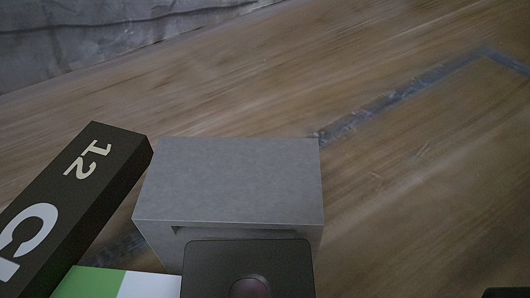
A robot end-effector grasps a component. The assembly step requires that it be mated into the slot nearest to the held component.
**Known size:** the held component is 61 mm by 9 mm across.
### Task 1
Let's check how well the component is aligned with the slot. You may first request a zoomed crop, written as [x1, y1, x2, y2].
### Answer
[140, 28, 410, 298]
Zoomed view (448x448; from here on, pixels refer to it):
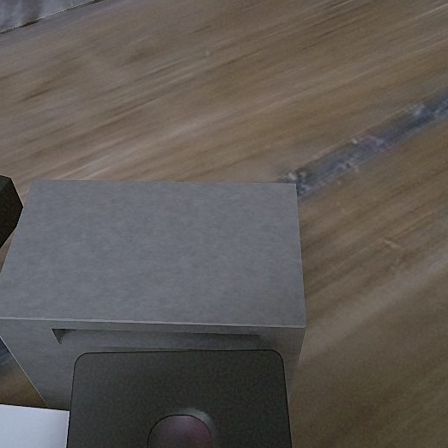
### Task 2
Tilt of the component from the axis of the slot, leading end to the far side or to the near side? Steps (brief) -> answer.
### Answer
If it were straight, the component would be seen about 65° from end-on
It's seen about 74° from end-on
Its back end leans 74 - 65 = 9° to the far side, so its leading end points to the near side
So: near side
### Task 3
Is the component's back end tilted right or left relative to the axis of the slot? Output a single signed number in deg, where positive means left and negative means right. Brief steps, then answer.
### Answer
Leading end at (179, 354)
20 mm back along its center line: (180, 425)
If it were straight, that would be at (174, 422)
The difference has a component of 6.6 px right
At about 3.58 px/mm, that's 6.6 / 3.58 = 1.8 mm
Its back end leans asin(1.8 / 20) = 5° that way, so its leading end points left
So: -5
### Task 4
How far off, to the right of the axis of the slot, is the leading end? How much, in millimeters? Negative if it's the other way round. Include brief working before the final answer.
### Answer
Leading end at (179, 354), slot at (156, 339)
Gap along the axis ≈ 4.2 mm
Pushed straight in, it lands at (180, 341)
Its miss has a component of 24.3 px right
Scale that way ≈ 3.27 px/mm
Offset = 24.3 / 3.27 = 7.4 mm
So: 7.4
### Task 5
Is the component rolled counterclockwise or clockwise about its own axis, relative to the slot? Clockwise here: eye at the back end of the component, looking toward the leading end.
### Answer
clockwise
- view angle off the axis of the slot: 64 degrees
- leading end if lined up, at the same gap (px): (155, 353)
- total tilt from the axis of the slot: 10 degrees
